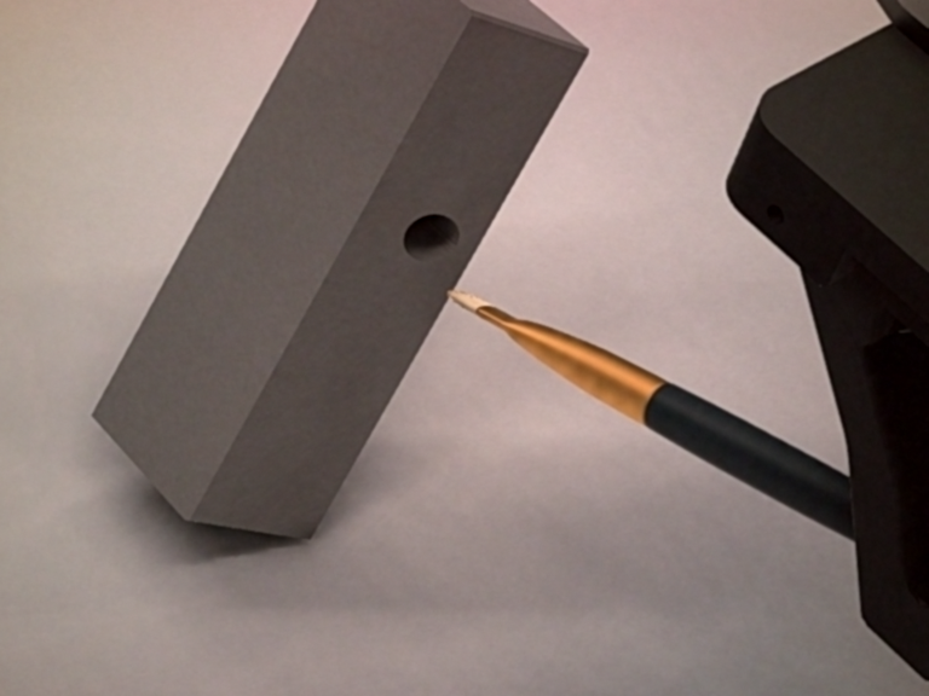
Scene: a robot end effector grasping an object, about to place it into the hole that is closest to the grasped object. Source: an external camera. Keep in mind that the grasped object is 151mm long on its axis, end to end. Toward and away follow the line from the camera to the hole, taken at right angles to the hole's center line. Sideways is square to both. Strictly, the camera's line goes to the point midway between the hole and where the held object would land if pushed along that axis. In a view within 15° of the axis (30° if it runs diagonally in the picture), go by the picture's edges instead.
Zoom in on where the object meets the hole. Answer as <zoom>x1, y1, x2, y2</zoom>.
<zoom>290, 180, 570, 460</zoom>
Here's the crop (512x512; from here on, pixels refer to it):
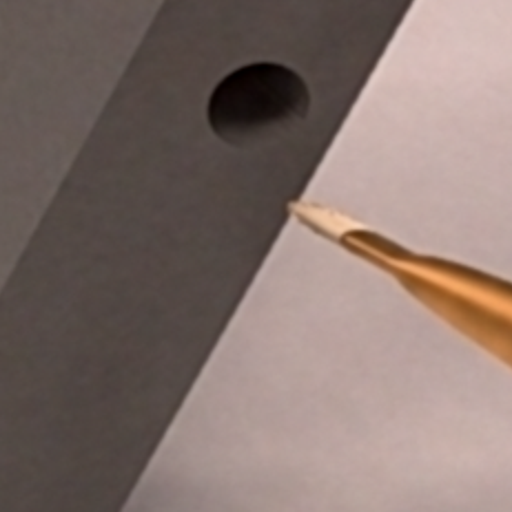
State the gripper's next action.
Tilt the object's back end 12° down in the image and 5° towards the camera, pivoting on its leading end. Move the object 4.1 mm up in the image. Then guide it straight in.
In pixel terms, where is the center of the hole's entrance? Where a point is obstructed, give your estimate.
(258, 105)
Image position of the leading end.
(293, 204)
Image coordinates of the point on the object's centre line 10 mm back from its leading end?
(380, 251)
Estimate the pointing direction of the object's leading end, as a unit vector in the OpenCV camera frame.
[-0.72, -0.40, 0.56]
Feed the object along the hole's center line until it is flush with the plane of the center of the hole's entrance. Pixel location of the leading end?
(219, 136)
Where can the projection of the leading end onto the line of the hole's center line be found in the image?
(332, 173)
